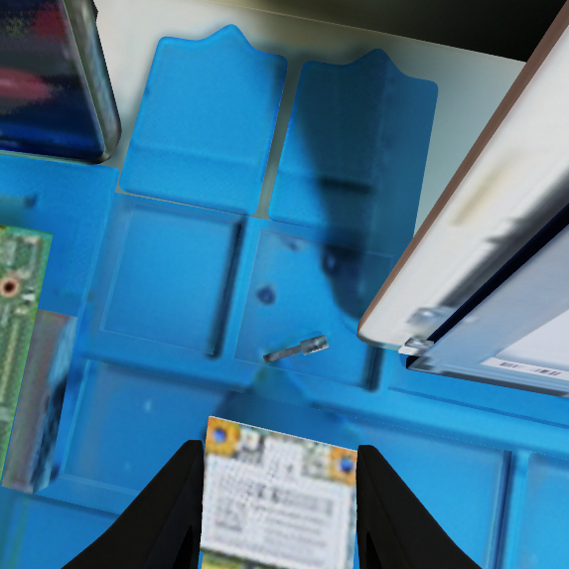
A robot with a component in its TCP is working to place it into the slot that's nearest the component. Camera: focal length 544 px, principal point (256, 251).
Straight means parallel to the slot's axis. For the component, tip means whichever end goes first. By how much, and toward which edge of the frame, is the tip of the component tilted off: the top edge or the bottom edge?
5° toward the bottom edge
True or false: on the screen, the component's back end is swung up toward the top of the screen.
True
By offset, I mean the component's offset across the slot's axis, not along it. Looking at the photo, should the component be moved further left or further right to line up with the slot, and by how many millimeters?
Further right, 0.8 mm
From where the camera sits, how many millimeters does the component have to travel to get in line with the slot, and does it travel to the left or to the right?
0.8 mm, to the right
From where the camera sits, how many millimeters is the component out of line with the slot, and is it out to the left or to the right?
0.8 mm, to the left
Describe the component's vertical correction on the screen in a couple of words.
Move it up
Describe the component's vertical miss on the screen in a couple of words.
Too far down
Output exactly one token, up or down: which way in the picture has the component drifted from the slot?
down
